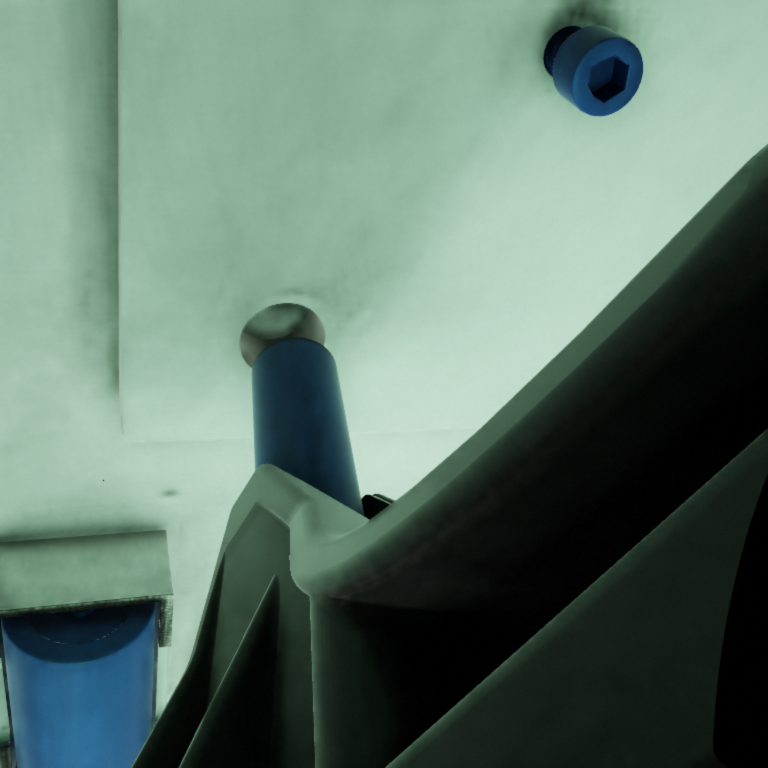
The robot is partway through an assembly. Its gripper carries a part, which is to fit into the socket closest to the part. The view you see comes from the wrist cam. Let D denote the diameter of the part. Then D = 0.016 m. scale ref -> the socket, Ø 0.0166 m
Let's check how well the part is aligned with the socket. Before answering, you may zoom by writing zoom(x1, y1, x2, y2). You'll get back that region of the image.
zoom(160, 200, 450, 490)
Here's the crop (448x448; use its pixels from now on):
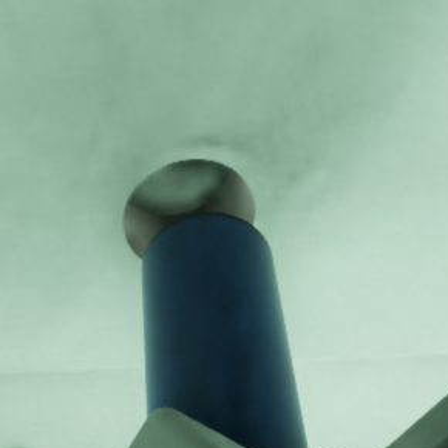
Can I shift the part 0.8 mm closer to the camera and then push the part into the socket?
Not yet. Tilt the part's tail end 6.8 deg right and 4.2 deg farther from the camera, pivoting on its leading end. Then make that move, and guide it straight in.
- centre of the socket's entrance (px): x=190, y=217
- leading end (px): x=207, y=266
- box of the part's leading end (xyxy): [141, 210, 273, 319]
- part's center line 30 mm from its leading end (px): x=225, y=425
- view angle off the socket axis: 34.7 deg
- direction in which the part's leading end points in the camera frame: [-0.14, -0.56, 0.82]
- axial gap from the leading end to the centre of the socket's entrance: 9.9 mm
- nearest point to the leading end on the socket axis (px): x=205, y=262
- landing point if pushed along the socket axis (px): x=192, y=222
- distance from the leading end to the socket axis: 0.8 mm
